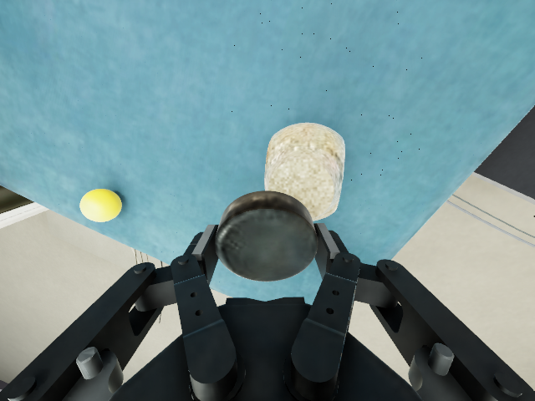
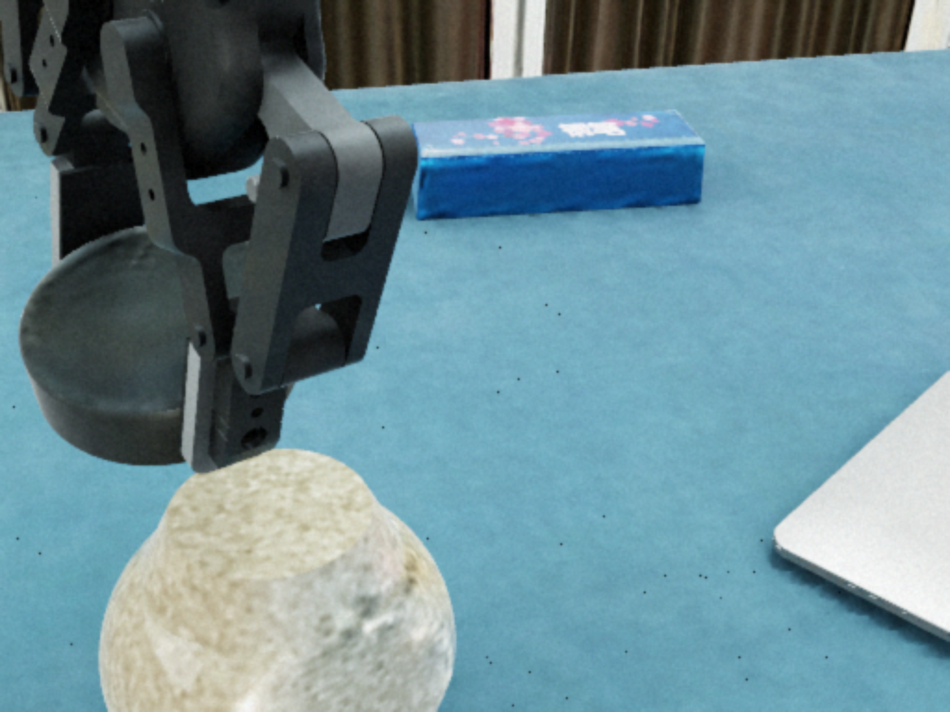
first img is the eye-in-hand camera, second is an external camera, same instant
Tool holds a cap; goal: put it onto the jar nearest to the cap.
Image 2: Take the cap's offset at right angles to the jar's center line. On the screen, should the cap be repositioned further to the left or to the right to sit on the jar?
It should be repositioned further to the right.
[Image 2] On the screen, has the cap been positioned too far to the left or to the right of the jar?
It has been positioned too far to the left.
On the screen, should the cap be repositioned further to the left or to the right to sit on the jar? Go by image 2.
It should be repositioned further to the right.
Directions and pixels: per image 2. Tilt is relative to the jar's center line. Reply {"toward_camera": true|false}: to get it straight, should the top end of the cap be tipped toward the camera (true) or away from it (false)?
{"toward_camera": false}
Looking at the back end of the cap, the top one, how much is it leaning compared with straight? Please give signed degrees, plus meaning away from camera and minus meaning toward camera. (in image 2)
-14.7°
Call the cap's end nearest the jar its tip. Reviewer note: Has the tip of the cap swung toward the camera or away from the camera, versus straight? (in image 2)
The tip has swung 14.7° away from the camera.
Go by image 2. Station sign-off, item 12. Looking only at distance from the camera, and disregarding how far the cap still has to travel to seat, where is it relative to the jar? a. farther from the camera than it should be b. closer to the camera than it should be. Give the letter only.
a
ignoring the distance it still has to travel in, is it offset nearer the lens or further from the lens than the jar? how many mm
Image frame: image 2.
further from the lens, 12.1 mm
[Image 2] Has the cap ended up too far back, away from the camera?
Yes
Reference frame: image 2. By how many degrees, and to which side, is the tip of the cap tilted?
3.2° to the right
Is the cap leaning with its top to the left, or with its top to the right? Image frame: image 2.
Top to the left
